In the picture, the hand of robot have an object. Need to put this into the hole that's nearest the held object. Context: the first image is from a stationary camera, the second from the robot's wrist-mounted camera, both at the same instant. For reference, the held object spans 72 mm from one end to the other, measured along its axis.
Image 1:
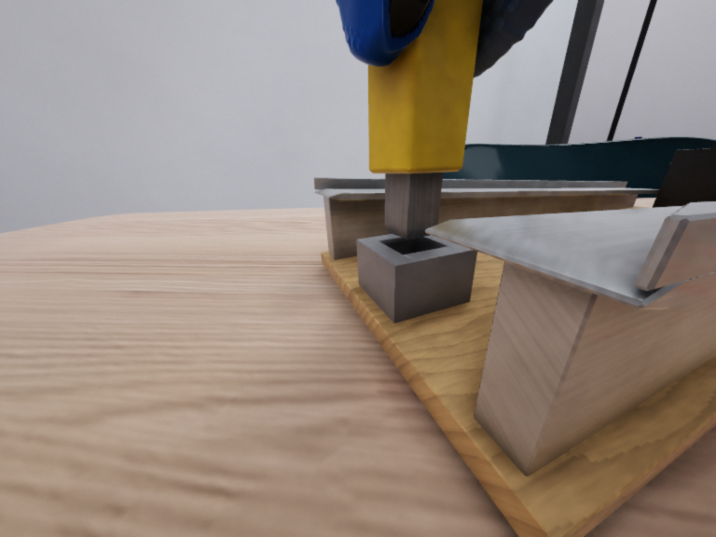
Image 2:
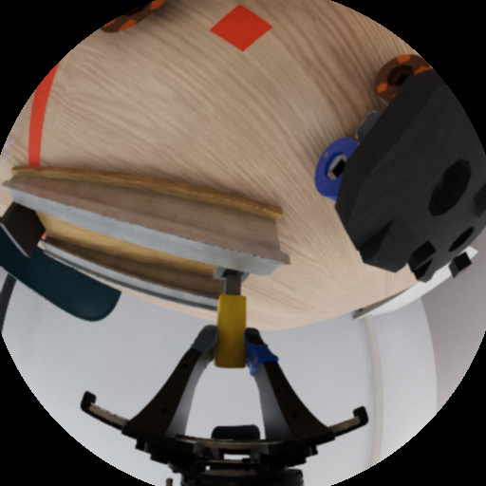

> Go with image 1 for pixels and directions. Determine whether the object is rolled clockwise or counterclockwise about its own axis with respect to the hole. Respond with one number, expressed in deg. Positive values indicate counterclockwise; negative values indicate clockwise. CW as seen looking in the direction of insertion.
7
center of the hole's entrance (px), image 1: (411, 243)
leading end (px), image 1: (410, 234)
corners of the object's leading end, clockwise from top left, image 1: (386, 233), (412, 228), (434, 235), (407, 240)
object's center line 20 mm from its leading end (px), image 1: (413, 166)
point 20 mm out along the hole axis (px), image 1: (414, 178)
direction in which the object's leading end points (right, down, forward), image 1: [0.03, 0.93, 0.38]
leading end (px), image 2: (232, 277)
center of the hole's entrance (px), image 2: (232, 274)
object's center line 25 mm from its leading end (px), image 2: (231, 306)
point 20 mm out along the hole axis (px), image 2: (231, 296)
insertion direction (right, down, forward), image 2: [0.00, -0.79, 0.61]
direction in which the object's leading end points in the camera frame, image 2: [0.02, -0.79, 0.61]
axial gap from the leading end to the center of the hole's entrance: 3.1 mm
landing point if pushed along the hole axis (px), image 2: (232, 274)
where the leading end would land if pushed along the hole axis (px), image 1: (409, 243)
